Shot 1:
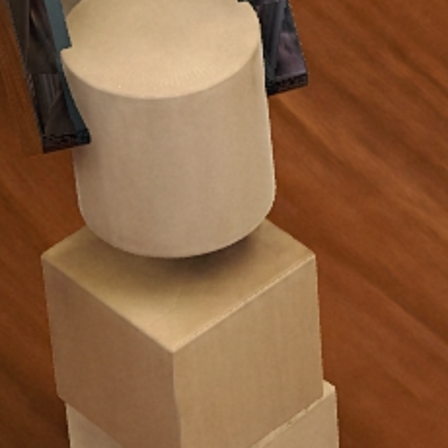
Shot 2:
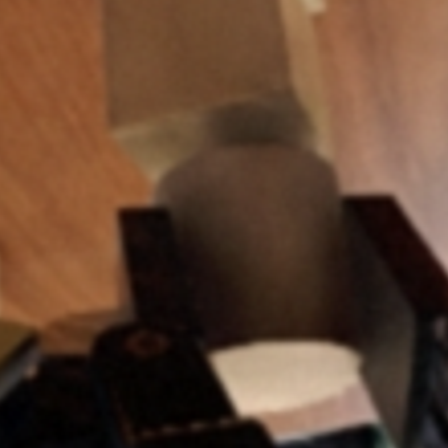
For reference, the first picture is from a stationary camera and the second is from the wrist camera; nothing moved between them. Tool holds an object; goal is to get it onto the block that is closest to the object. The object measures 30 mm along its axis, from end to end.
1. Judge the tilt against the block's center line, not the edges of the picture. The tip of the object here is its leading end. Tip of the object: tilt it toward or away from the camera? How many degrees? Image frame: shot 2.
Toward, 3°
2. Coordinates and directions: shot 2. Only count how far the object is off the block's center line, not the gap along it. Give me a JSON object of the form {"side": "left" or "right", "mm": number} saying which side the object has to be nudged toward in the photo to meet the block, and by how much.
{"side": "left", "mm": 2}
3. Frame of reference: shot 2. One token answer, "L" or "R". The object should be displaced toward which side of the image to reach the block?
L
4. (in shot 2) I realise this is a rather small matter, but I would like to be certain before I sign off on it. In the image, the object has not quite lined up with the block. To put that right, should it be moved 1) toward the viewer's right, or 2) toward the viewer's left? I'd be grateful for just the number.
2
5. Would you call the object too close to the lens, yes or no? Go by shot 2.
Yes
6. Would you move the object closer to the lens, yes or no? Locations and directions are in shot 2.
No
